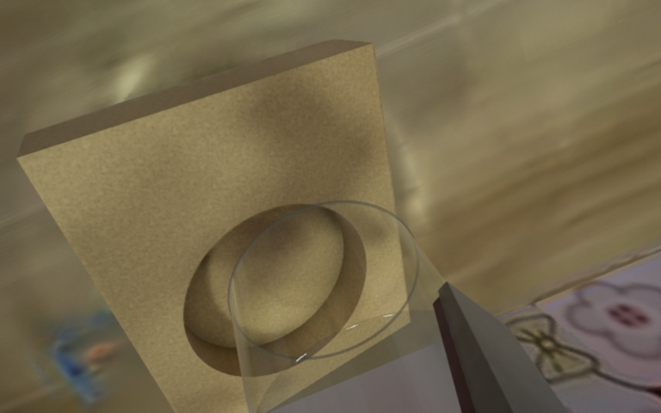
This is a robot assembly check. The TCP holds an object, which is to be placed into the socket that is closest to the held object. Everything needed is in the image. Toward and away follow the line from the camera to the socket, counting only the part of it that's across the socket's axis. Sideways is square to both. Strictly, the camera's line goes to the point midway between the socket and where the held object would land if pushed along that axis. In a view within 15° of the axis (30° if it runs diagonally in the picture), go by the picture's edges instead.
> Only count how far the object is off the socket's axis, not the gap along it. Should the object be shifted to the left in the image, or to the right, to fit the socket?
It should be shifted to the left.
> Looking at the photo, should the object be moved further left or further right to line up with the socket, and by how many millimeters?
Further left, 14 mm
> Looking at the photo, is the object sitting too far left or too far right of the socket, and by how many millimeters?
Too far right, 14 mm
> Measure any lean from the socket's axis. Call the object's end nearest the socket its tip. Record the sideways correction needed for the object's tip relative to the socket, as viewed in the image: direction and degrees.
Left, 14°
